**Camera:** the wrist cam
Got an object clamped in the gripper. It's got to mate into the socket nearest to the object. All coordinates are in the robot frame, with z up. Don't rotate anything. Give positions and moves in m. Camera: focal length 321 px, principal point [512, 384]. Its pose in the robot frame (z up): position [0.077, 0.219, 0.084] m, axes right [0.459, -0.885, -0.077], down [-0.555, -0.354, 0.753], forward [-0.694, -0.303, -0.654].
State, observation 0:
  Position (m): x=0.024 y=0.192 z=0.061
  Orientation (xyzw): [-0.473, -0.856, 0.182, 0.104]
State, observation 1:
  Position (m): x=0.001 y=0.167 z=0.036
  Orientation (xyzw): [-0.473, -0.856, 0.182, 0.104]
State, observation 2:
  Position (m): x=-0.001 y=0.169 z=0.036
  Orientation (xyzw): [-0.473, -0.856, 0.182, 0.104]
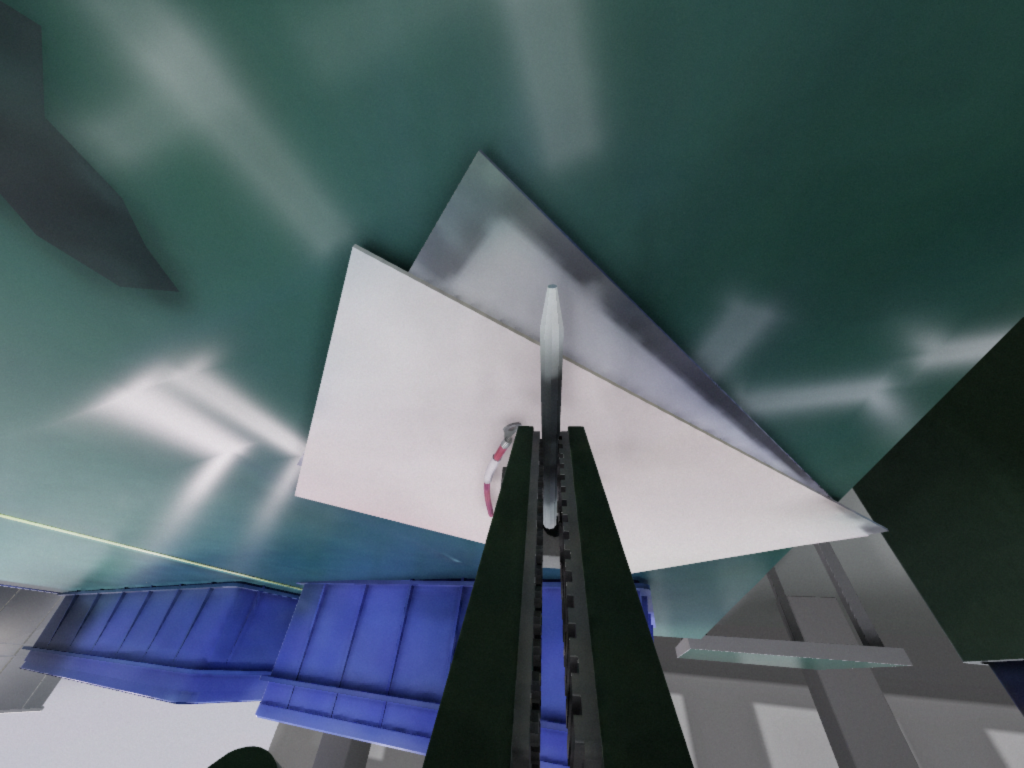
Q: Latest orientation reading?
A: [-0.473, -0.856, 0.182, 0.104]

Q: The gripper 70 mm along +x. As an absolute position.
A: x=0.069 y=0.169 z=0.036

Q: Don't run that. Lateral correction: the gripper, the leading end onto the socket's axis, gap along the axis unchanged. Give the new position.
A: x=0.000 y=0.167 z=0.030
